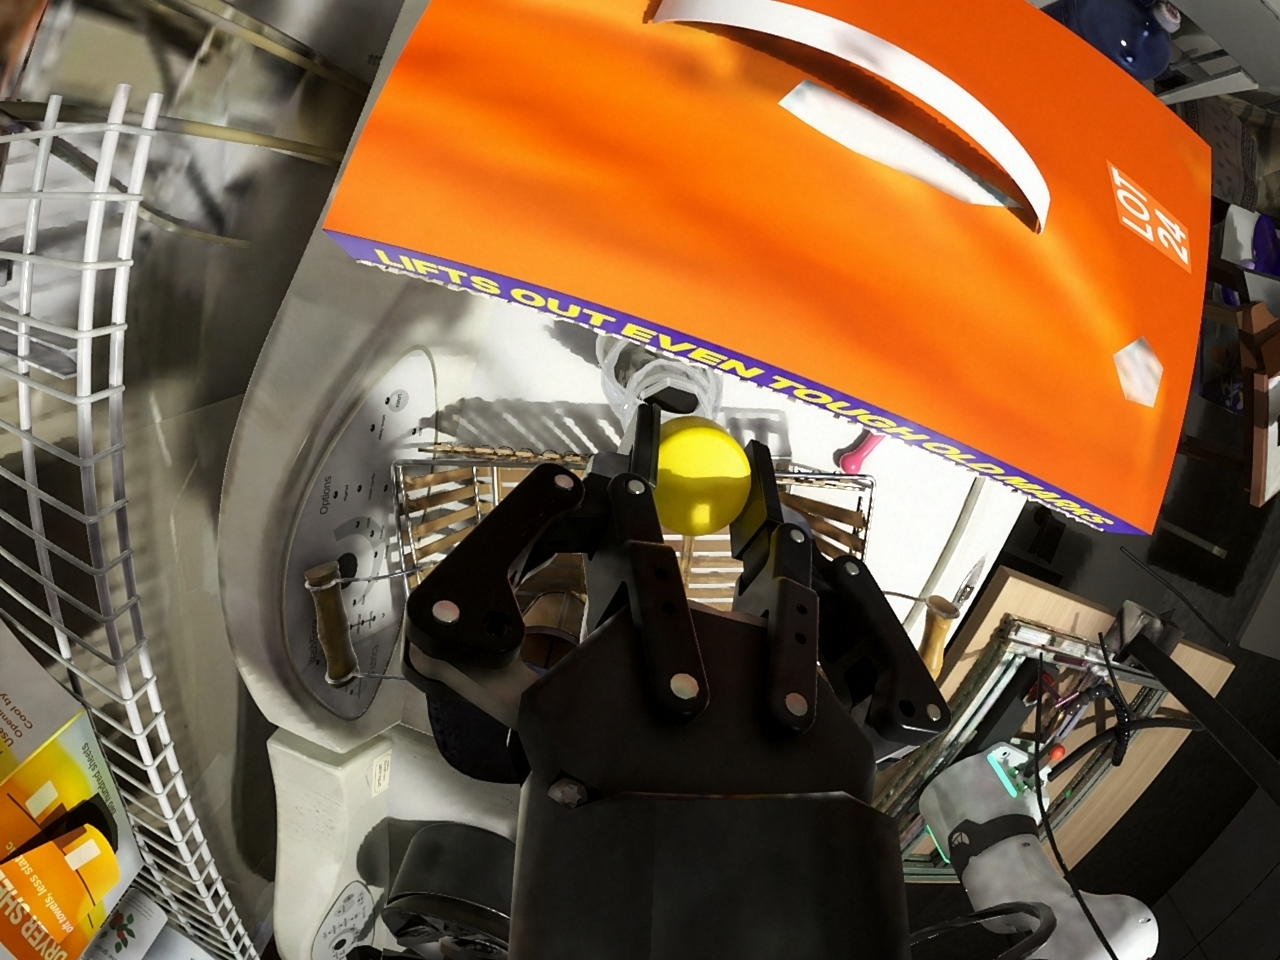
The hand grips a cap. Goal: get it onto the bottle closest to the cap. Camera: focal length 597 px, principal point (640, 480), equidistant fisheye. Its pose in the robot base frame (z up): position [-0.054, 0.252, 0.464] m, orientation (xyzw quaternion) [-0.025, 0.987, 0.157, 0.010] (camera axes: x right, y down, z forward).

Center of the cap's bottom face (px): (689, 469)
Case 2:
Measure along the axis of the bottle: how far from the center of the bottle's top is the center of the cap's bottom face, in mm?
Unclear from nearly end-on: probably 15 to 38 mm. A side view would help.
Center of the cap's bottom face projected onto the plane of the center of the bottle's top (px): (685, 444)
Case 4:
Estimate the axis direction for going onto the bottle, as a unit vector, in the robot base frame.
[0.00, 0.00, -1.00]
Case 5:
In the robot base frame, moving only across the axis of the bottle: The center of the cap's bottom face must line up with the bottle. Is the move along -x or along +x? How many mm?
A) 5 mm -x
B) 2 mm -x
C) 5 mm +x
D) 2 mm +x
C
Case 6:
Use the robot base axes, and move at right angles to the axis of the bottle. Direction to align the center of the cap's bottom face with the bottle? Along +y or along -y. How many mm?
8 mm -y
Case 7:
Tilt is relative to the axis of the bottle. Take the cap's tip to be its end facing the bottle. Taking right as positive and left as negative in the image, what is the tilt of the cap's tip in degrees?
-8°
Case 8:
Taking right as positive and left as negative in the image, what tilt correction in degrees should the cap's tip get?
8°
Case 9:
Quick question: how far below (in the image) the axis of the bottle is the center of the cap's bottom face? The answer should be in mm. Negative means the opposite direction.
+9
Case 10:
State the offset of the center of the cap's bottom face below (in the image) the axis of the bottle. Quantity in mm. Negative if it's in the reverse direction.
+9
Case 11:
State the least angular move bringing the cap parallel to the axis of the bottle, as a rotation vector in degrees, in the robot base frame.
[-1, 8, 0]
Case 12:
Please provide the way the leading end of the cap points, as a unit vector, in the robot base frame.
[0.14, 0.02, -0.99]
